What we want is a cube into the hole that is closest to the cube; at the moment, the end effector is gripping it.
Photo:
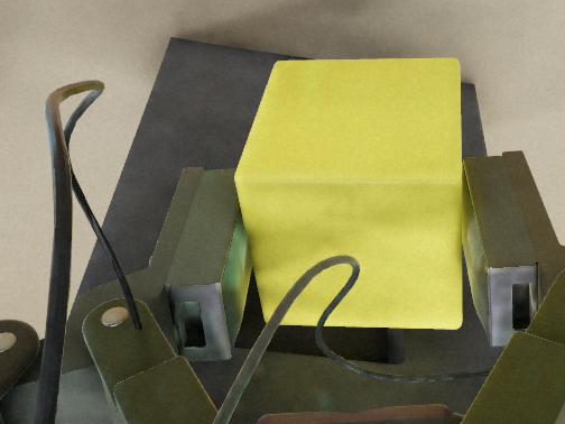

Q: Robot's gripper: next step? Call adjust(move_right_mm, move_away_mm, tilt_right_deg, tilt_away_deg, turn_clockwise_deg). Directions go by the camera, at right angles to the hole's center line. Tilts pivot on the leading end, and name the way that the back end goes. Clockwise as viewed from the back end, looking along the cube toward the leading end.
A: adjust(-16.0, -2.9, 15, -1, -5)
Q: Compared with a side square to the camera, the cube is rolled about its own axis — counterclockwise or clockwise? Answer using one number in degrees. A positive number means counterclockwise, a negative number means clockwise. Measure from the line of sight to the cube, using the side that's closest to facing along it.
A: -9
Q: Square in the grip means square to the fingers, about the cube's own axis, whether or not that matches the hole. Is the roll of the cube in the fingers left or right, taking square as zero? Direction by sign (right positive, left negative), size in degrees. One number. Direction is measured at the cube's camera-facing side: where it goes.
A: -6
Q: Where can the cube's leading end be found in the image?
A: (370, 257)
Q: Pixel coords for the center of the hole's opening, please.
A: (307, 270)
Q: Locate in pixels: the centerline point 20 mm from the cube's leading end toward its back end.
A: (365, 202)
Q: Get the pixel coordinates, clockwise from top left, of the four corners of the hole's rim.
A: (223, 189), (398, 212), (405, 365), (191, 343)
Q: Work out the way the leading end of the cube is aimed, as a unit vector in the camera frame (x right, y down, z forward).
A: [0.06, 0.83, 0.55]
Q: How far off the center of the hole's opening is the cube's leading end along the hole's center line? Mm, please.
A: 8.0 mm
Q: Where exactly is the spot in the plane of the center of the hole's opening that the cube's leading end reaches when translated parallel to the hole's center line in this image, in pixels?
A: (365, 276)
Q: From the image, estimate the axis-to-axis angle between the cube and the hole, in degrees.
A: 15
